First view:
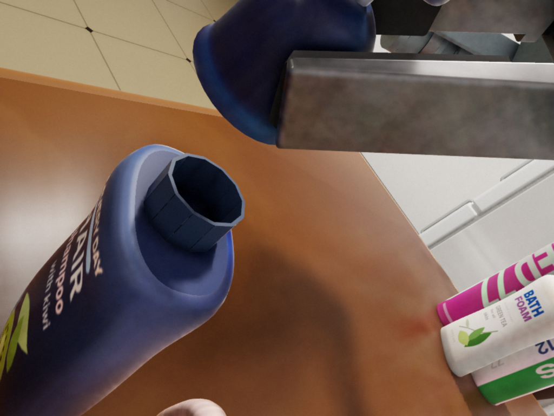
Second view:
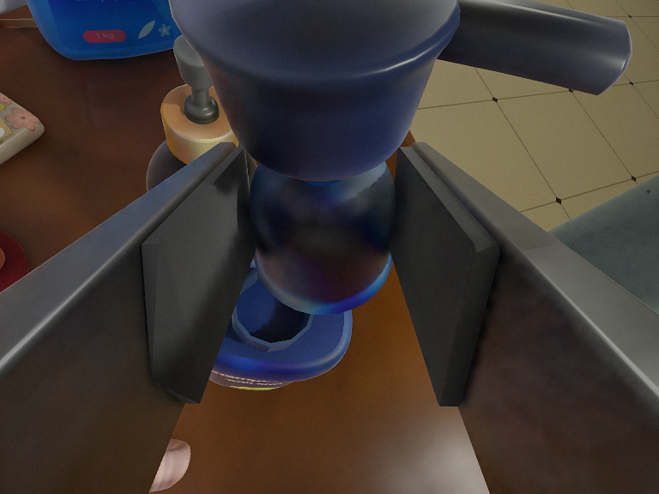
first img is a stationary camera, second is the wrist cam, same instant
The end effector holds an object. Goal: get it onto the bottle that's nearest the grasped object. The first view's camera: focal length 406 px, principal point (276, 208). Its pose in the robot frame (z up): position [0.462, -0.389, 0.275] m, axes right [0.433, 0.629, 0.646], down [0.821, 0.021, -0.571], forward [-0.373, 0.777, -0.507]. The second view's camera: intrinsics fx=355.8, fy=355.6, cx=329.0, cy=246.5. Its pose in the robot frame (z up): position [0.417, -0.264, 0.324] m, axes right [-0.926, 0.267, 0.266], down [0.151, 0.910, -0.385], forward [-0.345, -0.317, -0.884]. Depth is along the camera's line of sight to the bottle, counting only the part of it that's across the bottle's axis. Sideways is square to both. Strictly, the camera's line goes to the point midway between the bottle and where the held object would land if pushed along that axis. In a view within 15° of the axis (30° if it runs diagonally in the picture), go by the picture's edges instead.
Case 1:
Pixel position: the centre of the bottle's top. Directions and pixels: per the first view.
(209, 188)
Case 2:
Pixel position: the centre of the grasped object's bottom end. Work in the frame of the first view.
(253, 83)
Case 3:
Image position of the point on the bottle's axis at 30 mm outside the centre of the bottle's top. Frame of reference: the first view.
(262, 131)
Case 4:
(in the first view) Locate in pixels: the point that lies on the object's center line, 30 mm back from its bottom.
(326, 16)
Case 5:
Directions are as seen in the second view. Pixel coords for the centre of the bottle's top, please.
(275, 303)
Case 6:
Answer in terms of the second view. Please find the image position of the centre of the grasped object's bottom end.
(323, 246)
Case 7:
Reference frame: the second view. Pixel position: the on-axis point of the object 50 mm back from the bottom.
(321, 121)
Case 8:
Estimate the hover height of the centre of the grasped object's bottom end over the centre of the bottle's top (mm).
38.3 mm
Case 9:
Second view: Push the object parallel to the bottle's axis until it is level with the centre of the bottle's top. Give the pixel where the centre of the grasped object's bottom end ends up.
(299, 284)
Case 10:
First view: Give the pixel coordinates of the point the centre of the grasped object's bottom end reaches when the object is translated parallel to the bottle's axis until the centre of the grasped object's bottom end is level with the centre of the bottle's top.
(185, 162)
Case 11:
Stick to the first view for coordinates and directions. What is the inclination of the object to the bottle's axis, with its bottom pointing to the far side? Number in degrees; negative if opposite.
14
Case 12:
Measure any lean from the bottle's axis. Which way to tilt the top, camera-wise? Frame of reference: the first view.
Away from the camera.
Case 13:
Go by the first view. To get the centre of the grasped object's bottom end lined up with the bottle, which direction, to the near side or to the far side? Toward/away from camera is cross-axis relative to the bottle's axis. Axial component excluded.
Near side
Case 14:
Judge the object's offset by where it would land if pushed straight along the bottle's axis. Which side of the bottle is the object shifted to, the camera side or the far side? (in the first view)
The far side, 2.5 mm.
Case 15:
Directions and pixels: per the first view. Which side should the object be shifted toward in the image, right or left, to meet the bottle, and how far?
Right, 12.0 mm
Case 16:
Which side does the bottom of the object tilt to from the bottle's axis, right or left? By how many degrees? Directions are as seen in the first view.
Left, 7 deg
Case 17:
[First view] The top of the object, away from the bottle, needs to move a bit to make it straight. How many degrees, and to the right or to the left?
7° to the left
